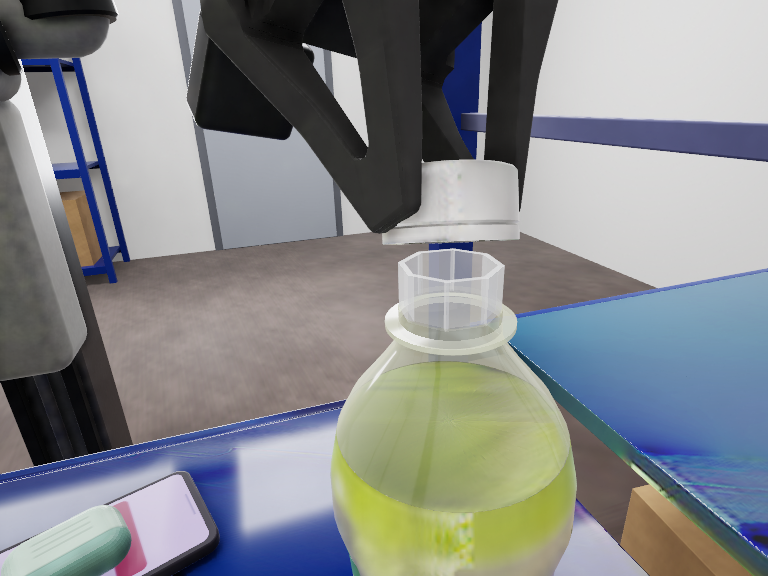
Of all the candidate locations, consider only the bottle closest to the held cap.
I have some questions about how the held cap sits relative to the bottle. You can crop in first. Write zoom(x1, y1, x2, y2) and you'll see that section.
zoom(330, 140, 560, 370)
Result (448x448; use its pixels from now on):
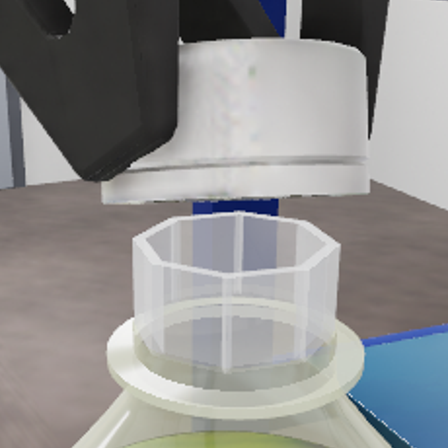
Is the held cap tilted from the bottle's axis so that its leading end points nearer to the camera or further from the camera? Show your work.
If it were straight, the held cap would be seen about 74° from end-on
It's seen about 91° from end-on
Its top leans 91 - 74 = 17° further from the camera, so its leading end points nearer to the camera
Answer: Nearer
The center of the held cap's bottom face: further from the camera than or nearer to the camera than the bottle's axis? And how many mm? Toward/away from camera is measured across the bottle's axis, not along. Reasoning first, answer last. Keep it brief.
Leading end at [233, 198], bottle at [235, 241]
Gap along the axis ≈ 5.4 mm
Pushed straight on, it lands at [232, 242]
Its miss has a component of 0.8 px nearer to the camera
Scale that way ≈ 2.69 px/mm
Offset = 0.8 / 2.69 = 0.3 mm
Answer: 0.3 mm nearer
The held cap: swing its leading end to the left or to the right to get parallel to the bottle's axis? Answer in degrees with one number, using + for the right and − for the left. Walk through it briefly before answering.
Leading end at [233, 198]
10 mm back along its center line: [231, 113]
If it were straight, that would be at [234, 114]
The difference has a component of 3.9 px to the left
At about 8.74 px/mm, that's 3.9 / 8.74 = 0.4 mm
Its top leans asin(0.4 / 10) = 2° that way, so its leading end points to the right
Answer: -2
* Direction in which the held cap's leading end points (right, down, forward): [0.04, 1.00, 0.08]
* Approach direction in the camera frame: [0.03, 0.93, 0.37]
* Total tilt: 17°
